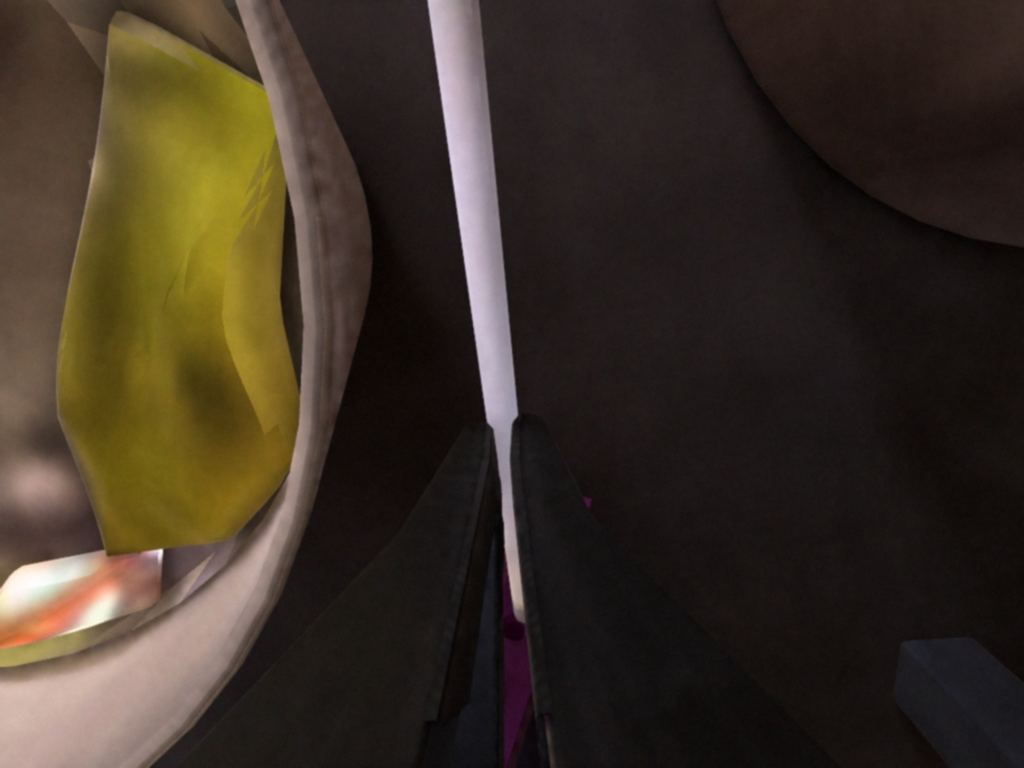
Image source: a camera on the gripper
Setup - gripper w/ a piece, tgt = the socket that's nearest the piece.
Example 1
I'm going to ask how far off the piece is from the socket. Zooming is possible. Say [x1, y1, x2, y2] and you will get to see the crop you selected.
[450, 570, 550, 670]
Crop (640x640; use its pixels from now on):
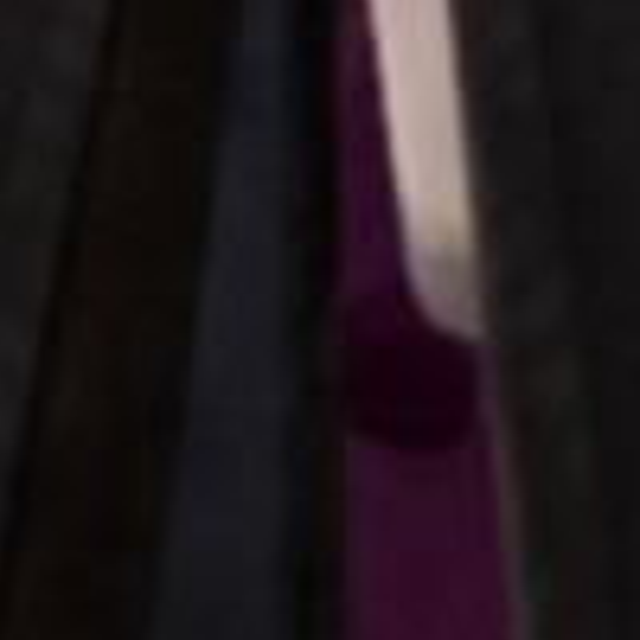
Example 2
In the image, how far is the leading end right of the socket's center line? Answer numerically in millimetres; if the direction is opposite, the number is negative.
2.8
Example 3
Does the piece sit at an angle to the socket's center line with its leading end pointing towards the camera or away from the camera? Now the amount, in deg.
Can't tell exactly from this view: probably between 28° towards and 4° away. I'd look again from closer, or from another side.
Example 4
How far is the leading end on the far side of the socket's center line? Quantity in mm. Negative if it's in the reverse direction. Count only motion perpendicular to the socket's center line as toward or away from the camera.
1.9
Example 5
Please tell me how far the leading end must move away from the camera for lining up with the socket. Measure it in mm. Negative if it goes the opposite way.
-1.9
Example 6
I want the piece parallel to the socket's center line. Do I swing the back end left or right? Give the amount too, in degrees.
Unclear from this view: probably between 18° left and 13° right. A closer look or another angle would help.
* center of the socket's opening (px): (415, 363)
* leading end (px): (482, 280)
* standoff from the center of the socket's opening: 4.3 mm
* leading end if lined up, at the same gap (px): (414, 325)
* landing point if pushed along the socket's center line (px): (482, 318)
